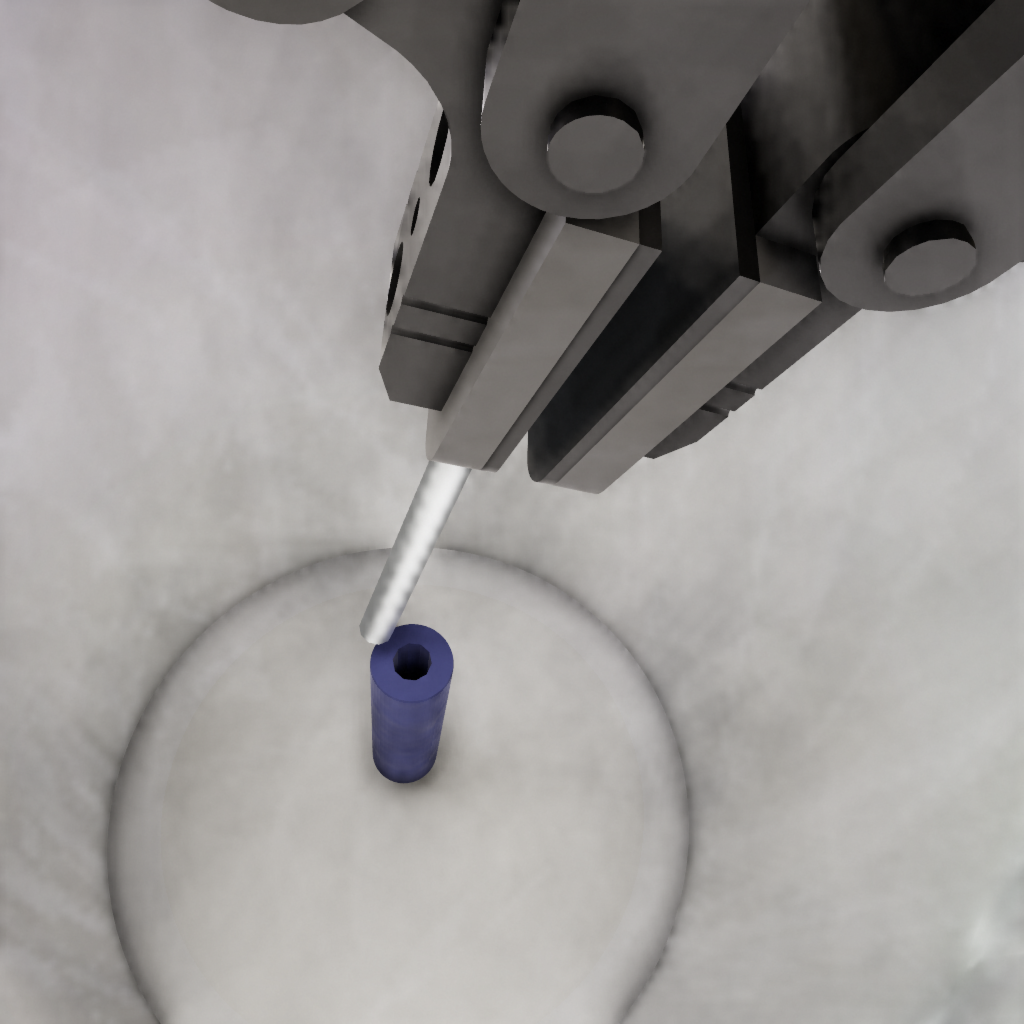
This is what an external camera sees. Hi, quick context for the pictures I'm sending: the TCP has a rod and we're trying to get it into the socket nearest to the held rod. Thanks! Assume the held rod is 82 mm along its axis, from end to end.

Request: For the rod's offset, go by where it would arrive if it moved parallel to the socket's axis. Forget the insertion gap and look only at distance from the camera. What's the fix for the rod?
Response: Move it toward the camera.
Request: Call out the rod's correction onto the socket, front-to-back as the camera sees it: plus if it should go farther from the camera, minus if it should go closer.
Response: -4.5 mm
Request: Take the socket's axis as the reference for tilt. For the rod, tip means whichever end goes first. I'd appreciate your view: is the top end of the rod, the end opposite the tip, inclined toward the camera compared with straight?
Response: No
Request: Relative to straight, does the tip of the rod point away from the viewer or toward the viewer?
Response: toward
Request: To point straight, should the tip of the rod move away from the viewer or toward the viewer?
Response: away
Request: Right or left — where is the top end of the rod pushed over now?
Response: It is pushed over to the right.
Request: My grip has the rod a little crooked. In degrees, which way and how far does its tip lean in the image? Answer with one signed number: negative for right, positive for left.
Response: 14°
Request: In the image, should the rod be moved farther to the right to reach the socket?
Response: Yes
